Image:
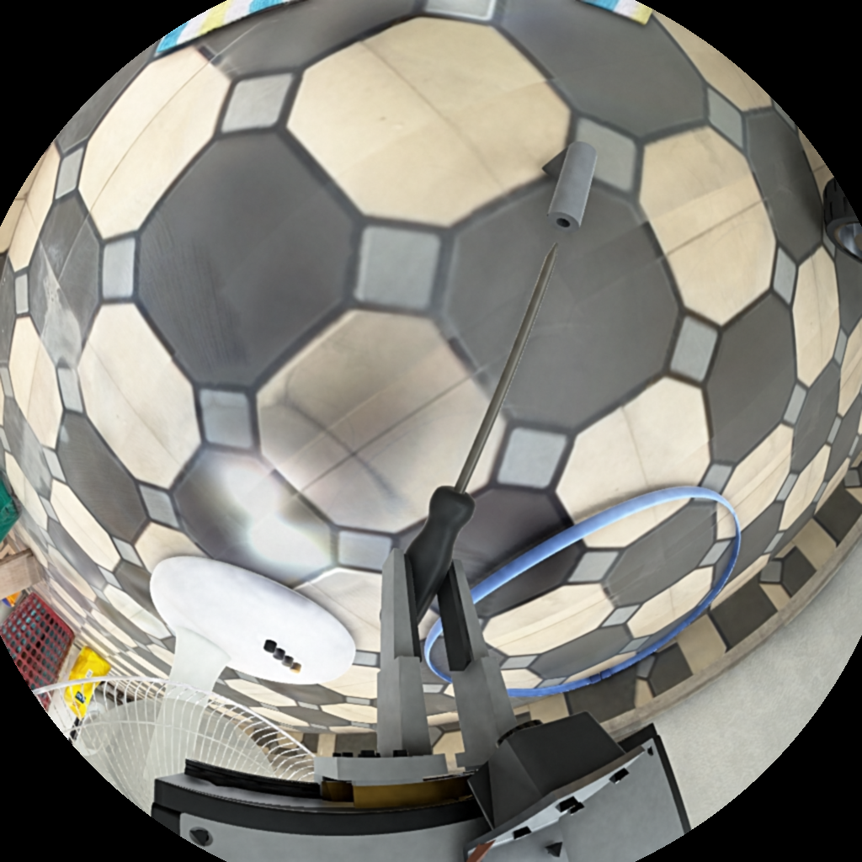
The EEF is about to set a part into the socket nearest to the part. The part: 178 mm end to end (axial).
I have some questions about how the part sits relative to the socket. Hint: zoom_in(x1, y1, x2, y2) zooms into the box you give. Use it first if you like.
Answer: zoom_in(490, 210, 610, 330)
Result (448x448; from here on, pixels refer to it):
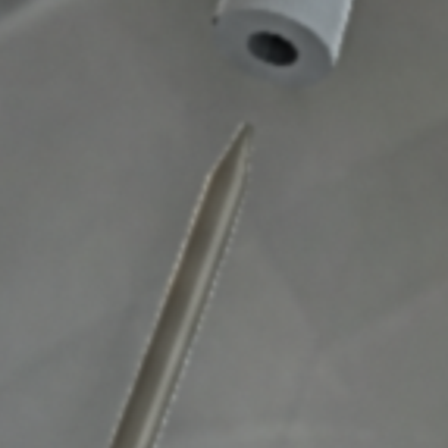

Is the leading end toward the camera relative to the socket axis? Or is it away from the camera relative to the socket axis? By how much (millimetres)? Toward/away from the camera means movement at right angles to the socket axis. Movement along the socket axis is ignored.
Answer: 5.2 mm away

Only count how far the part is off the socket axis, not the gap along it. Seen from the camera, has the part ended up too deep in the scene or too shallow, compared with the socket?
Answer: Too deep

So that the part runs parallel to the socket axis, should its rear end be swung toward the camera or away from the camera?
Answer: Toward

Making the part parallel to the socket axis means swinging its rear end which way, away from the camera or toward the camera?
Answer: Toward

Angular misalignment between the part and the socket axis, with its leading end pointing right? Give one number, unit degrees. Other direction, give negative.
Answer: 1

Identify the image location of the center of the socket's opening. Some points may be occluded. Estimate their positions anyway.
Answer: [272, 49]

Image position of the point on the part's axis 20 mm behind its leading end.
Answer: [194, 277]

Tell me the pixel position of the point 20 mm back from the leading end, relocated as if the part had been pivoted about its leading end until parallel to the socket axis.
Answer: [200, 277]

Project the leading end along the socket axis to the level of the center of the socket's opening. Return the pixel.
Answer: [263, 73]
